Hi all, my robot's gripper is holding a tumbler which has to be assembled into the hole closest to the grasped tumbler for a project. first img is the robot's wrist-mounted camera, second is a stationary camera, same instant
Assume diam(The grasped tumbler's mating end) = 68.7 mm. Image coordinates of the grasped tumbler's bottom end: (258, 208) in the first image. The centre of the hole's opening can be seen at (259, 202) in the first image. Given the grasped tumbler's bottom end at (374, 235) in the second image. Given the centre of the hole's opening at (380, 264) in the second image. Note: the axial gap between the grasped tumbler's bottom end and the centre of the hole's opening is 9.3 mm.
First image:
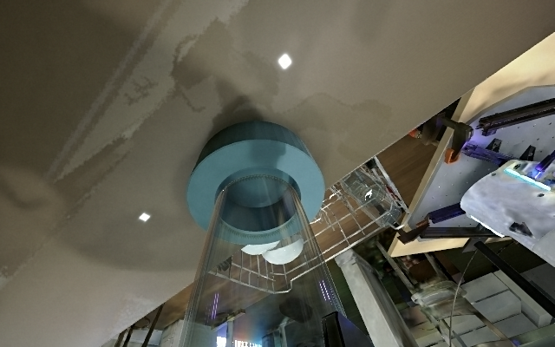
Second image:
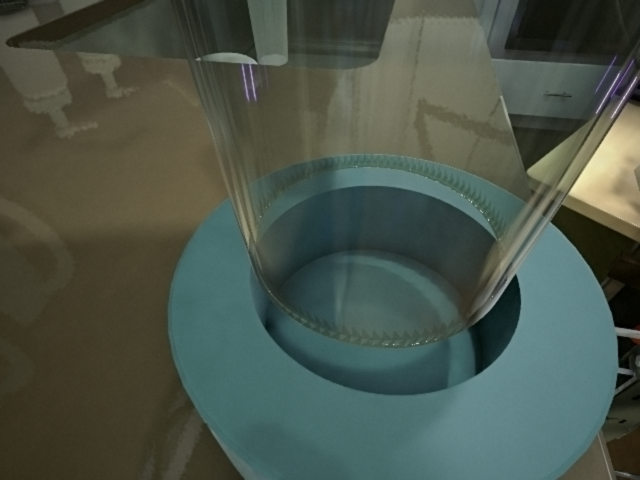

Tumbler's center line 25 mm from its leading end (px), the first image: (260, 233)
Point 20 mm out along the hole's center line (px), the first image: (260, 220)
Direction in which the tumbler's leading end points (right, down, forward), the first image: [-0.13, -0.55, 0.83]
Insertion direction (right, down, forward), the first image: [-0.13, -0.55, 0.82]
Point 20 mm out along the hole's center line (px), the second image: (389, 209)
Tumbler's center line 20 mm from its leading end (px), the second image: (382, 172)
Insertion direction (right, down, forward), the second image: [0.01, 0.71, 0.71]
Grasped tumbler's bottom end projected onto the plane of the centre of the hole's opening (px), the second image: (371, 259)
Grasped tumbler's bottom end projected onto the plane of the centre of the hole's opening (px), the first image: (258, 200)
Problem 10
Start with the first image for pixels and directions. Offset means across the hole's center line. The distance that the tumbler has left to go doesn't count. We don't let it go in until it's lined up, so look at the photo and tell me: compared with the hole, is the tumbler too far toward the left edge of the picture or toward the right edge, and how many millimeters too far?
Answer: Toward the left edge, 0.7 mm
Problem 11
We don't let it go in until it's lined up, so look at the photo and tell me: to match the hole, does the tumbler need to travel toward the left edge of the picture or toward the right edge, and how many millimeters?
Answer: Toward the right edge, 0.7 mm
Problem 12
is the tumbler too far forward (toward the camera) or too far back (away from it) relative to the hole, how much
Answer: too far forward, 2.9 mm
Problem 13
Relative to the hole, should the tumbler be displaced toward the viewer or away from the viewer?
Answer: Away from the viewer
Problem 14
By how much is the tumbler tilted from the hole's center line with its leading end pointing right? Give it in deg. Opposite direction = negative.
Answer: 0
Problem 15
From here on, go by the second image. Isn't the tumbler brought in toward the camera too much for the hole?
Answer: No
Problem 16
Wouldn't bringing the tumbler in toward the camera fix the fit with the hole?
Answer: Yes
